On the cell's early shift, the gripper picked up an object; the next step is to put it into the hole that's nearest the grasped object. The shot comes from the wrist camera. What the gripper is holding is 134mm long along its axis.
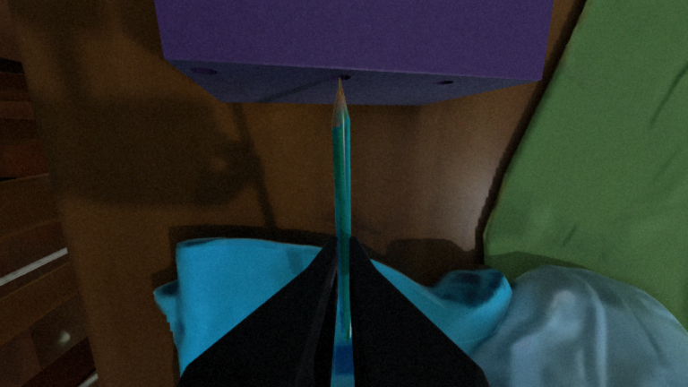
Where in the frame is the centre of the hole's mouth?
(340, 77)

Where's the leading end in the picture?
(339, 77)

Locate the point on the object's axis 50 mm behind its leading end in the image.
(342, 209)

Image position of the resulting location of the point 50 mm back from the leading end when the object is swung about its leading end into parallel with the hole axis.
(342, 222)

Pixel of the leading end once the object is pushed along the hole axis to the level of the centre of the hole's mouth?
(339, 74)

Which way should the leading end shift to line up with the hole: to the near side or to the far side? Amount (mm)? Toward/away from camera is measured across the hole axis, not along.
Far side, 4.7 mm

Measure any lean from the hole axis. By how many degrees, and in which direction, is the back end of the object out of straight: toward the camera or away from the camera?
14°, away from the camera
